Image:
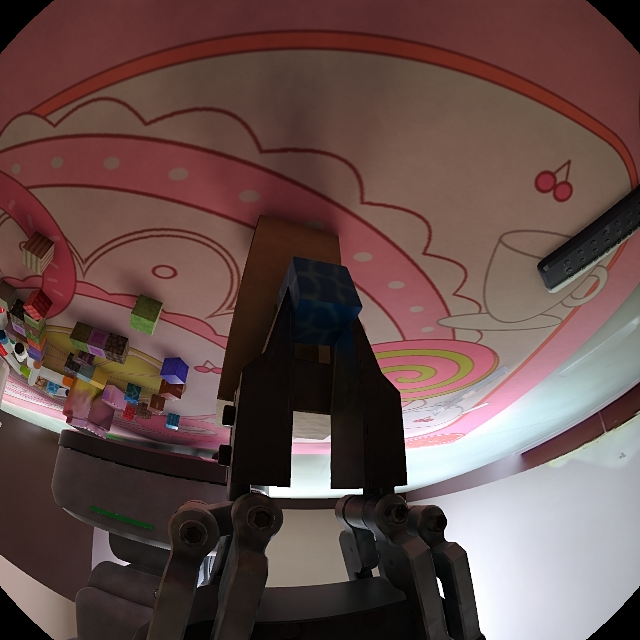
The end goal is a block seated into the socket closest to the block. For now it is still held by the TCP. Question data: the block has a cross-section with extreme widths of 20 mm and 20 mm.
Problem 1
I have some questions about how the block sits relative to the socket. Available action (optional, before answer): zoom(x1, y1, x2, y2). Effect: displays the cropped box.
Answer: zoom(240, 250, 400, 410)
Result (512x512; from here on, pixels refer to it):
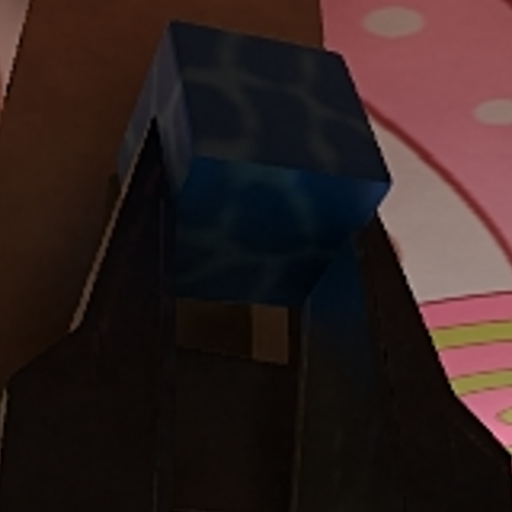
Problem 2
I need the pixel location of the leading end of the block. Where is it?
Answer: (210, 232)
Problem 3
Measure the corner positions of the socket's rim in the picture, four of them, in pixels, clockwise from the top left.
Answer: (109, 171), (283, 209), (289, 365), (91, 330)
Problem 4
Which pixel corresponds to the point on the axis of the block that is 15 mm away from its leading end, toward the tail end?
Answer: (260, 133)
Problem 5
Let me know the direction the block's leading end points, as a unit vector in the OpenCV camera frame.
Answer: [-0.36, 0.65, 0.67]
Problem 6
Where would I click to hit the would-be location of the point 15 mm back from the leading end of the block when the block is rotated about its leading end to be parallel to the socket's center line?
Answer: (257, 142)
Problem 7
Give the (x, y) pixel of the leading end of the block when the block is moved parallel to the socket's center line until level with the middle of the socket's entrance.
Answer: (194, 263)
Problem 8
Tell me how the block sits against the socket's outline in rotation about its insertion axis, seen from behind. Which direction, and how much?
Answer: Counterclockwise, 9 degrees
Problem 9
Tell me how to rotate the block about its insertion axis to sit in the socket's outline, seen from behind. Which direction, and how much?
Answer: Clockwise, 9 degrees
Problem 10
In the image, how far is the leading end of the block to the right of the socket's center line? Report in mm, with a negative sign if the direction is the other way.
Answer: -0.2
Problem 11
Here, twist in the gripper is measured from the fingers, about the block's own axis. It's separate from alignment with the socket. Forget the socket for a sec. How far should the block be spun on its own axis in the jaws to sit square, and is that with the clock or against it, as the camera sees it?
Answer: 8 degrees with the clock
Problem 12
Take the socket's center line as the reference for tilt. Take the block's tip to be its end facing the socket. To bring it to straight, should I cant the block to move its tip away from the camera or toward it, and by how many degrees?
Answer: Tip away from the camera, 5°
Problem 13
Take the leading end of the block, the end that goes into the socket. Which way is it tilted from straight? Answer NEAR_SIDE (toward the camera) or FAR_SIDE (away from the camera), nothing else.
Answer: NEAR_SIDE
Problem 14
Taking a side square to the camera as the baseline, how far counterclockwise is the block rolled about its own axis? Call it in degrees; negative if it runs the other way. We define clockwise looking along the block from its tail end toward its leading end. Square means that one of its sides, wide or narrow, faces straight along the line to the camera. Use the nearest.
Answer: 28
